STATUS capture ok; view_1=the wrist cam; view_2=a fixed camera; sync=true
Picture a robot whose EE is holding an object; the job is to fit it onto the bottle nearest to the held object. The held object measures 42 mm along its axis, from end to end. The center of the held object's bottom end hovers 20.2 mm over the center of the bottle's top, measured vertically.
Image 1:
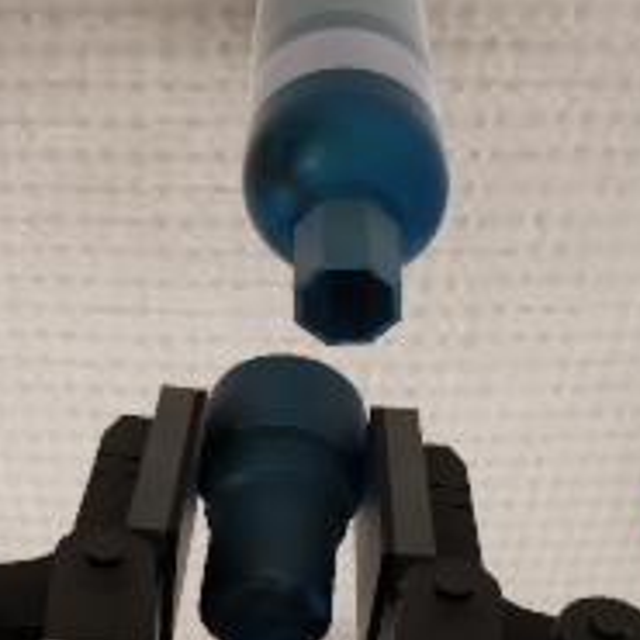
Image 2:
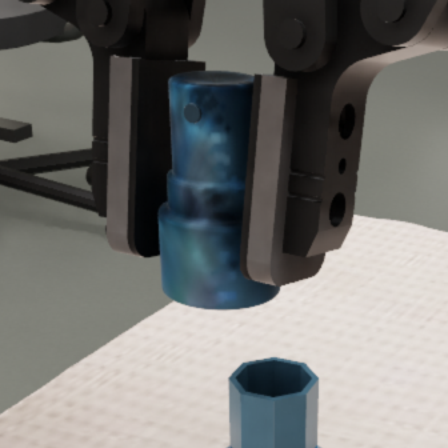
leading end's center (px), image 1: (287, 412)
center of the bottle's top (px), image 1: (347, 304)
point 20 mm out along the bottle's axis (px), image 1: (349, 389)
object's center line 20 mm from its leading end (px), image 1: (281, 505)
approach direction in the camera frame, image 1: [0.09, -0.51, 0.86]
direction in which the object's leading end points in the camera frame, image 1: [0.11, -0.46, 0.88]
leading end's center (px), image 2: (221, 290)
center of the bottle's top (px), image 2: (274, 377)
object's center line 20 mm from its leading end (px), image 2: (219, 193)
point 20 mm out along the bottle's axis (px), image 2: (273, 290)
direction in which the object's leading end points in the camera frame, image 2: [-0.04, 0.89, 0.46]
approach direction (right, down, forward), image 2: [-0.03, 0.86, 0.51]
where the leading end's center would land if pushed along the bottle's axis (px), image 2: (224, 378)
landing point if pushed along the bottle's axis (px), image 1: (290, 326)

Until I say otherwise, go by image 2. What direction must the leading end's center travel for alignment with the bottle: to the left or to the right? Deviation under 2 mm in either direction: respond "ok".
right

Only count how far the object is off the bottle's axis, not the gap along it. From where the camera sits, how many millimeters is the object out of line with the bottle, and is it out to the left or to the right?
10 mm, to the left

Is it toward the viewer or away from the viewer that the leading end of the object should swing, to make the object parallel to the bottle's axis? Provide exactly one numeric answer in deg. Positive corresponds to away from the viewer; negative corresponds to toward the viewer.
+3

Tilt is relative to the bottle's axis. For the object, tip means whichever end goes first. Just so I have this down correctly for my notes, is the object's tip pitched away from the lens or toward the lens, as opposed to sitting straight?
Toward

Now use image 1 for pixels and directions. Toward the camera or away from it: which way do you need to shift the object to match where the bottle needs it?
Toward

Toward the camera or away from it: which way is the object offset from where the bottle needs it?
Away
